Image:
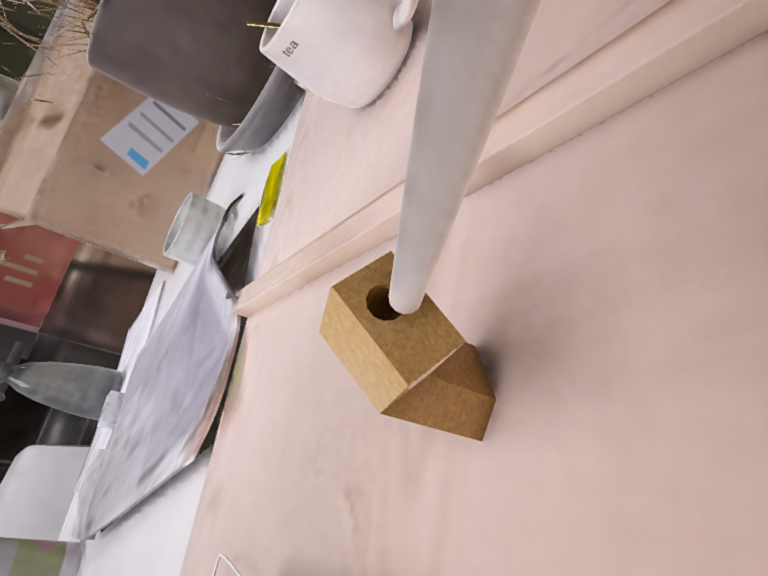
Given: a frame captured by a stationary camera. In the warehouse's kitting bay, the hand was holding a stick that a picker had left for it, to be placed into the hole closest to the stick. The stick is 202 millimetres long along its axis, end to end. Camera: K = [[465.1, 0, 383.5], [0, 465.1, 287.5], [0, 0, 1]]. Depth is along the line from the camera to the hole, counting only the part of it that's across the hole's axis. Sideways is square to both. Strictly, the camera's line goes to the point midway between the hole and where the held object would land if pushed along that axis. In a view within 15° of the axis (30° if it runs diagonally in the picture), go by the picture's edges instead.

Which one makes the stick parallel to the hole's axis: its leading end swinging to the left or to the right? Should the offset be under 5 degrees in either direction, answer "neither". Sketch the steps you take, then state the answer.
Leading end at (405, 298)
50 mm back along its center line: (445, 150)
If it were straight, that would be at (492, 157)
The difference has a component of 43.9 px to the left
At about 6.95 px/mm, that's 43.9 / 6.95 = 6.3 mm
Its back end leans asin(6.3 / 50) = 7° that way, so its leading end points to the right
=> left
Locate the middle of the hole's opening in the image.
(385, 302)
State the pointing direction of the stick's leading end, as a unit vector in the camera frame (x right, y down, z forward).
[-0.07, 0.45, 0.89]
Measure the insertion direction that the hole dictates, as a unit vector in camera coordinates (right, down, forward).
[-0.21, 0.43, 0.88]
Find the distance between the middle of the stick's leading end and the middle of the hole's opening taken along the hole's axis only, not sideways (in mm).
3.3 mm
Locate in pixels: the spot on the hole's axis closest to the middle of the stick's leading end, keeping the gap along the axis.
(388, 296)
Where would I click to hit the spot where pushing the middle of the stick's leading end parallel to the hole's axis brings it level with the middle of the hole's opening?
(401, 304)
